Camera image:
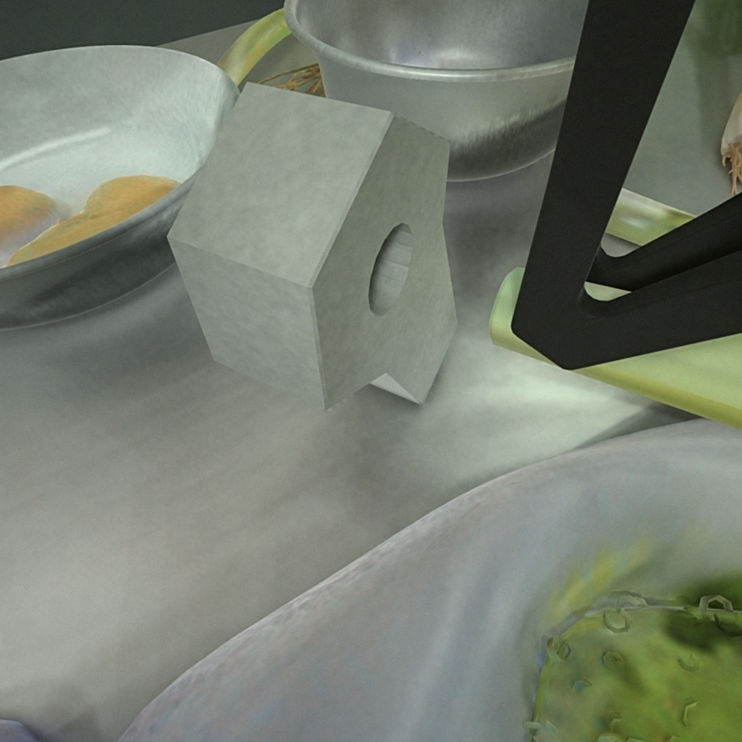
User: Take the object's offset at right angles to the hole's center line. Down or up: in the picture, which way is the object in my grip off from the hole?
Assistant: up
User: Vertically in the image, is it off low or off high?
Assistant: High
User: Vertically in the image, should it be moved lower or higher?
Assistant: Lower
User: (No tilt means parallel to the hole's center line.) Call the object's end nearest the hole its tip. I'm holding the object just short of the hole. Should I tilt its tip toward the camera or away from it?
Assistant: Away from the camera.
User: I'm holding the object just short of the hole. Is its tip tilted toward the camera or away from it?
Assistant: Toward the camera.
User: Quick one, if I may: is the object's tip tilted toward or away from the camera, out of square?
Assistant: Toward
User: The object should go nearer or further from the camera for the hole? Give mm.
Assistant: Further, 2 mm.
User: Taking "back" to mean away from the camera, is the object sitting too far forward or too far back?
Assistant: too far forward
